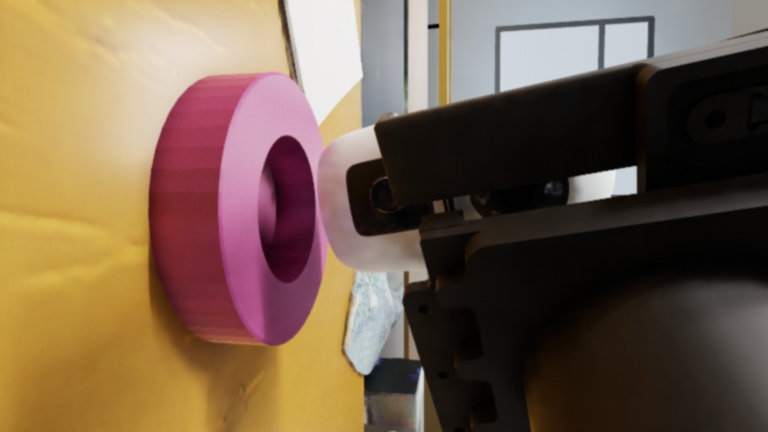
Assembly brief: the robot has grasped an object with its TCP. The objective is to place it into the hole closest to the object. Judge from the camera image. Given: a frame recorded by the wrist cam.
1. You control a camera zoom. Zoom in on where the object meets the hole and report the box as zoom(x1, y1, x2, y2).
zoom(150, 70, 460, 380)
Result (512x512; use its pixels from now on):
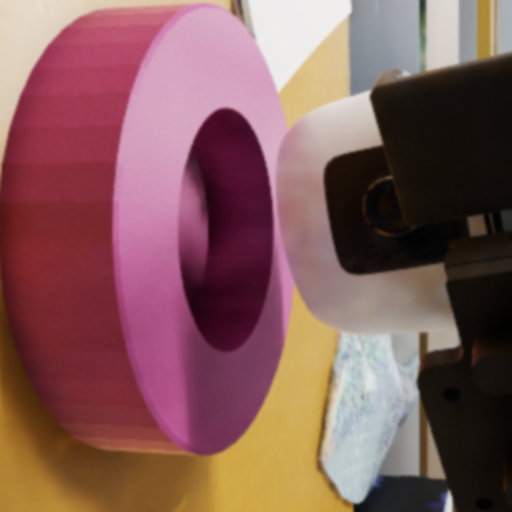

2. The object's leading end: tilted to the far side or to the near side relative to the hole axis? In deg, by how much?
far side, 1 degree

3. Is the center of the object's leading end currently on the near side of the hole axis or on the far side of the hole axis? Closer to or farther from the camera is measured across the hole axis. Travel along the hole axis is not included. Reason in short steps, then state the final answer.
Leading end at (309, 227), hole at (233, 230)
Gap along the axis ≈ 20.5 mm
Pushed straight in, it lands at (241, 227)
Its miss has a component of 7.4 px to the far side
Scale that way ≈ 1.34 px/mm
Offset = 7.4 / 1.34 = 5.5 mm
Final answer: far side

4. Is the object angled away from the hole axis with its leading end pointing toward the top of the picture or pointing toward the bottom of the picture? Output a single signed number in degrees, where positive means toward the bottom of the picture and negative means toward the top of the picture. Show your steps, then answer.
Leading end at (309, 227)
20 mm back along its center line: (378, 215)
If it were straight, that would be at (379, 227)
The difference has a component of 12.4 px toward the top of the picture
At about 3.61 px/mm, that's 12.4 / 3.61 = 3.4 mm
Its back end leans asin(3.4 / 20) = 10° that way, so its leading end points toward the bottom of the picture
Final answer: 10

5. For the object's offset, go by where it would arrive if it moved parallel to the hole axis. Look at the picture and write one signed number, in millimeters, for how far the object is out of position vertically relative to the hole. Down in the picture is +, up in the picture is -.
-0.9 mm

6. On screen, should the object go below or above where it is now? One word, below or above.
below
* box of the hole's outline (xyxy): [178, 107, 273, 352]
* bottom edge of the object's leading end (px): (325, 324)
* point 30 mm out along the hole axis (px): (337, 230)
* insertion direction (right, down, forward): [-0.98, -0.01, 0.18]
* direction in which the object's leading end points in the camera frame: [-0.97, 0.17, 0.19]
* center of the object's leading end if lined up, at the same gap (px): (304, 230)
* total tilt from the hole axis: 10 degrees
